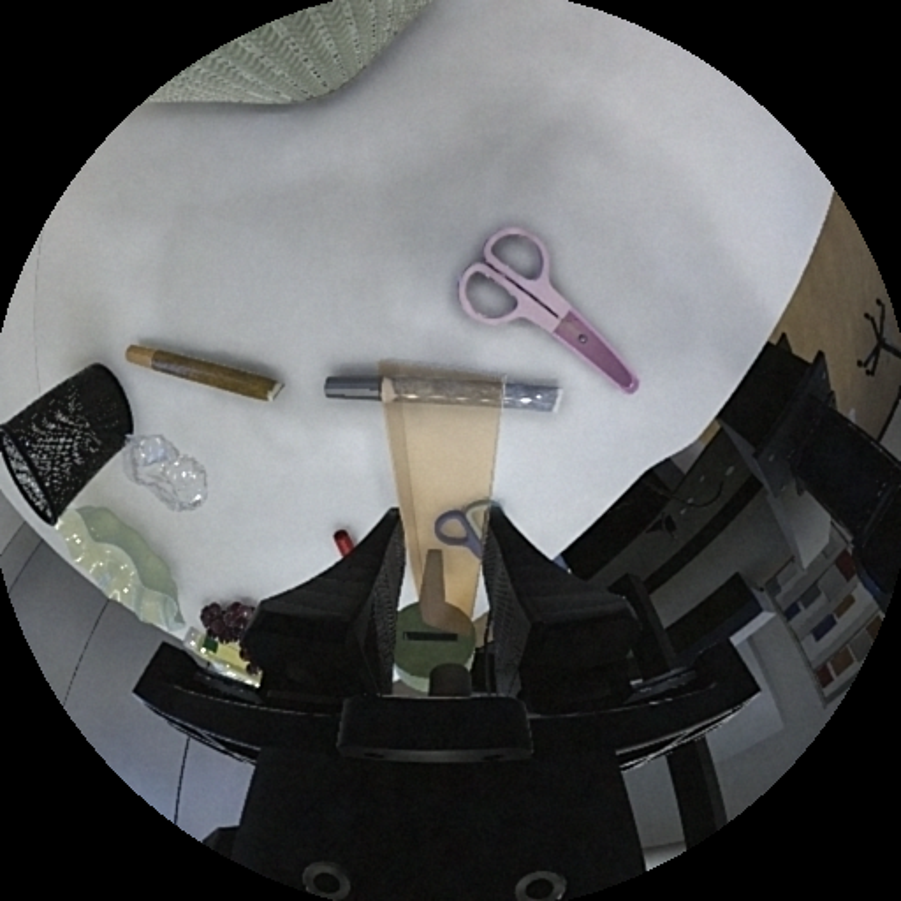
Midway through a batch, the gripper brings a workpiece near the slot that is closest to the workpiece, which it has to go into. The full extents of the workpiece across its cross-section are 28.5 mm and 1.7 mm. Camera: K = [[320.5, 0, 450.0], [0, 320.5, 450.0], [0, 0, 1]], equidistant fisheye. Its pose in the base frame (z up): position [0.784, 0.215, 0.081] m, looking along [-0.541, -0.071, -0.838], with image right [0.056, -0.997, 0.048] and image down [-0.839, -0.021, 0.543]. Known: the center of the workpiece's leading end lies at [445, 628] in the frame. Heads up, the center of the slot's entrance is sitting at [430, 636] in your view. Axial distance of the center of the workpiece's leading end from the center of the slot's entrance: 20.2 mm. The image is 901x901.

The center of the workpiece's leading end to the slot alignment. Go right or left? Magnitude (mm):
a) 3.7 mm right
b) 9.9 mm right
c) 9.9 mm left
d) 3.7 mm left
c
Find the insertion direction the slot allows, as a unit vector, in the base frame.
[-1.00, -0.05, 0.00]
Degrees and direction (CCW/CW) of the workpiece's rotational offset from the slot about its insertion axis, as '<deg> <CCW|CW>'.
18 CW
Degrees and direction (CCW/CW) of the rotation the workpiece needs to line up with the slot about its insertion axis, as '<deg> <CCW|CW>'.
18 CCW
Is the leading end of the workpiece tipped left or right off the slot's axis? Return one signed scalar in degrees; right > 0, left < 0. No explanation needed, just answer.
1
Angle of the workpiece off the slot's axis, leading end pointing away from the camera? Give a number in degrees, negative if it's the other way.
7
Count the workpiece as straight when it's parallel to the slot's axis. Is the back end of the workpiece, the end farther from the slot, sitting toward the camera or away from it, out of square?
Toward the camera
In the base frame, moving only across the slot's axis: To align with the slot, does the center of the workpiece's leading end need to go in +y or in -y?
+y
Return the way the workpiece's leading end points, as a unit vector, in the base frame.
[-0.99, -0.06, -0.13]
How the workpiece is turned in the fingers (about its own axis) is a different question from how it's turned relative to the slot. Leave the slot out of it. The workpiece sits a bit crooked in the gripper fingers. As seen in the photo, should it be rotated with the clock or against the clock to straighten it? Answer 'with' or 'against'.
against
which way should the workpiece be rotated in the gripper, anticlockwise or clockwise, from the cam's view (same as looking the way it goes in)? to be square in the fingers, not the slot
anticlockwise
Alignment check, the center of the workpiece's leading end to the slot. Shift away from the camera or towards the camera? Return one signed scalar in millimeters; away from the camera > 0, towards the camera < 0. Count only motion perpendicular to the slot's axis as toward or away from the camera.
4.1
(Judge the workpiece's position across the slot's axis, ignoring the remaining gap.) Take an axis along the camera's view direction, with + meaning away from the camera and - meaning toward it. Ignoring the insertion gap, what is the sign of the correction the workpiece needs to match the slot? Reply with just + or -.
+
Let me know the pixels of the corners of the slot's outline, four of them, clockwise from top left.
[405, 631], [455, 633], [455, 641], [404, 639]
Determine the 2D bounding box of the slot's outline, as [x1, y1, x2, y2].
[404, 631, 455, 641]
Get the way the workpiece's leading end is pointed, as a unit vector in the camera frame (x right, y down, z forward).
[0.00, 0.76, 0.64]
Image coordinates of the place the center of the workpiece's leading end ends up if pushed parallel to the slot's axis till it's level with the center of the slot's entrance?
[445, 641]
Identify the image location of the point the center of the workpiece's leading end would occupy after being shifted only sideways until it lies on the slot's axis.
[428, 623]
